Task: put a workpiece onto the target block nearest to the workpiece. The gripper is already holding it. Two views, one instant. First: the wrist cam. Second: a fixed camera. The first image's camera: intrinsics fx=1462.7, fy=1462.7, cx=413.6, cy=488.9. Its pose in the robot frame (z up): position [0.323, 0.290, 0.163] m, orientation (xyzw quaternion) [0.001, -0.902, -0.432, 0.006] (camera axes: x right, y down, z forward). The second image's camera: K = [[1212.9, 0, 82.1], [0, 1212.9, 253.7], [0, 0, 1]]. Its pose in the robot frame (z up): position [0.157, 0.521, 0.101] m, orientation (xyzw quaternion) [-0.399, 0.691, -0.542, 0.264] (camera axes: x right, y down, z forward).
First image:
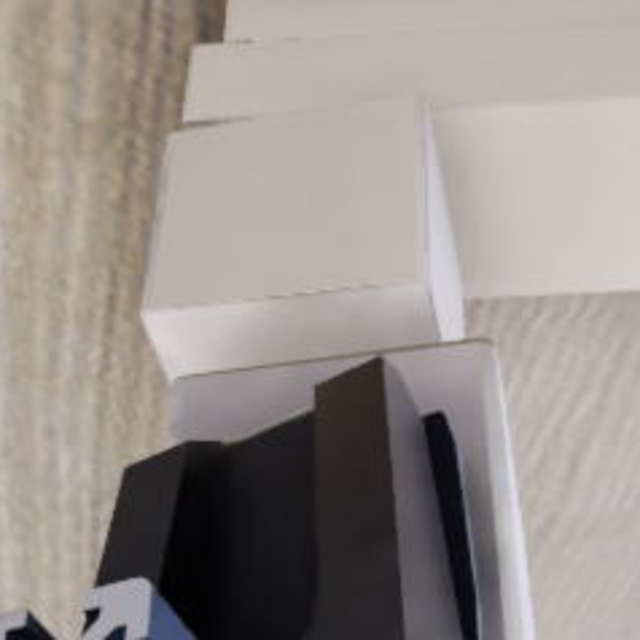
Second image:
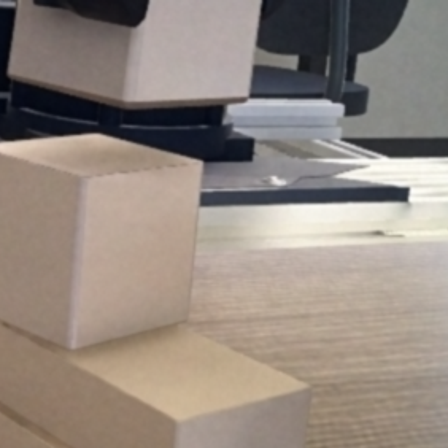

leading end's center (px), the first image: (356, 461)
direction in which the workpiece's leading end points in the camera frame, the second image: [-0.10, 0.96, 0.28]
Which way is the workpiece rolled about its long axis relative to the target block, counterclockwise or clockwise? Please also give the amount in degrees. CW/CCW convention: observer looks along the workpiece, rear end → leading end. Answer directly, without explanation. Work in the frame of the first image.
1° clockwise
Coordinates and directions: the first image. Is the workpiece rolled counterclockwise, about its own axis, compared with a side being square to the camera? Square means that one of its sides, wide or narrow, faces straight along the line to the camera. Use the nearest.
yes
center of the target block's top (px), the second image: (90, 153)
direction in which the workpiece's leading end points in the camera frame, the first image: [-0.03, -0.76, 0.64]
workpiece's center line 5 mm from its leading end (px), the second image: (130, 62)
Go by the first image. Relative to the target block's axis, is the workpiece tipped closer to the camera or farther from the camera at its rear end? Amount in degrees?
1° closer
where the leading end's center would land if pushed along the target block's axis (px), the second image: (122, 157)
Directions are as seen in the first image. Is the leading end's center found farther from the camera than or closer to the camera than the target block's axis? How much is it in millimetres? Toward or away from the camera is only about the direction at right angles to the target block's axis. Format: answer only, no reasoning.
3.9 mm closer
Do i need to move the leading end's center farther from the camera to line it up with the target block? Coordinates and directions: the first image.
yes
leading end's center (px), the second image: (127, 91)
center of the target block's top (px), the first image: (314, 399)
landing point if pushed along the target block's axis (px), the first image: (357, 374)
